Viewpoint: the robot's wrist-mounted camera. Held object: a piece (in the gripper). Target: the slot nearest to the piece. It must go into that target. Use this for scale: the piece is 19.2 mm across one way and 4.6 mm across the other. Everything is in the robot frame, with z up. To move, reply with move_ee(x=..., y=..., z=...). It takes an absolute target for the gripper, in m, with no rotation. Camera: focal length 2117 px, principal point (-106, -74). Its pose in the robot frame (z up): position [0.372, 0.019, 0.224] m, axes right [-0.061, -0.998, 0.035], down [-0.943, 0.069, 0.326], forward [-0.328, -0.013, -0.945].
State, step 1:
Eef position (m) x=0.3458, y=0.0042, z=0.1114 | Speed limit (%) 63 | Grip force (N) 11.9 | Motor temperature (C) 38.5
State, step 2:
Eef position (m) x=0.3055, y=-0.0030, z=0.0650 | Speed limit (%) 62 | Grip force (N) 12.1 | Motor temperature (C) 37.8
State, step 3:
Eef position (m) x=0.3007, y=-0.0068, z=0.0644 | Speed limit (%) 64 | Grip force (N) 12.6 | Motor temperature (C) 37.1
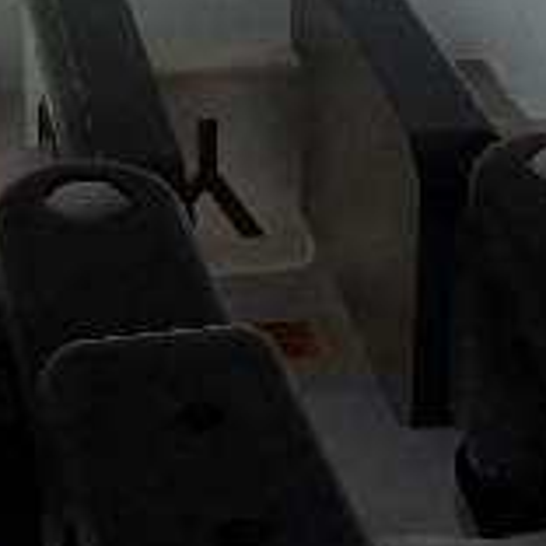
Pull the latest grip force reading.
12.6 N
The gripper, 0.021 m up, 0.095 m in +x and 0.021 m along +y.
move_ee(x=0.3957, y=0.0142, z=0.0854)
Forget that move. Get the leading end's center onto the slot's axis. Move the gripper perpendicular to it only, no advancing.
move_ee(x=0.3007, y=-0.0060, z=0.0670)
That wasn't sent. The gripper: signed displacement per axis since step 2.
x=-0.0048, y=-0.0038, z=-0.0006
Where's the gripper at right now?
x=0.3007, y=-0.0068, z=0.0644
